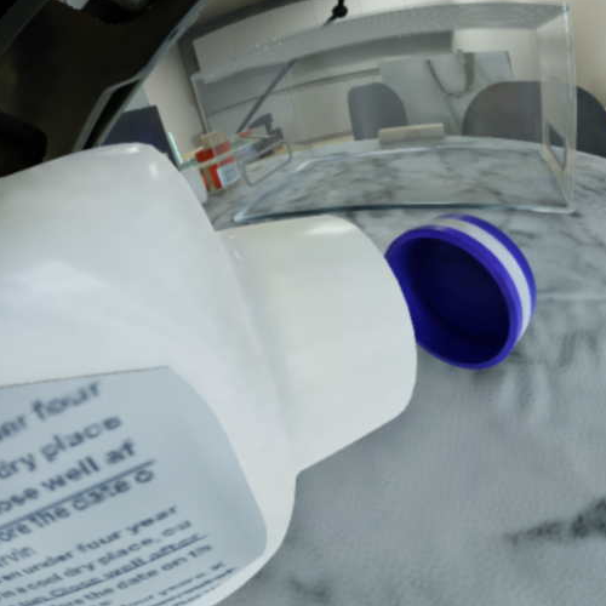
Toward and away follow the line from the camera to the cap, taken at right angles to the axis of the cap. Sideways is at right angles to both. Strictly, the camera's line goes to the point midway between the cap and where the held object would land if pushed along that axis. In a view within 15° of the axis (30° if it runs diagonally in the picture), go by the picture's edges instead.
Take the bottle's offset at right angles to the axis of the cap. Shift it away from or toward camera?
Away
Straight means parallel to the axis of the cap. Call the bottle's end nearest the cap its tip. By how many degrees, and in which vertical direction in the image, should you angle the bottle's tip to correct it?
15° up
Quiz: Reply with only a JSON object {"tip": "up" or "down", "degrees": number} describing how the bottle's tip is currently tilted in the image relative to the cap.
{"tip": "down", "degrees": 15}
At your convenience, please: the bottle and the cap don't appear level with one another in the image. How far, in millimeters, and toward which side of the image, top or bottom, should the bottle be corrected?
Toward the bottom, 10.5 mm
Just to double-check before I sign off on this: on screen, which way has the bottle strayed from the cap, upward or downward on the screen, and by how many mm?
Upward, 10.5 mm
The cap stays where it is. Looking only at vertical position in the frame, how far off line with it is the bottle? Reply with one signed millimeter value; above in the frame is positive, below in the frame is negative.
+10.5 mm
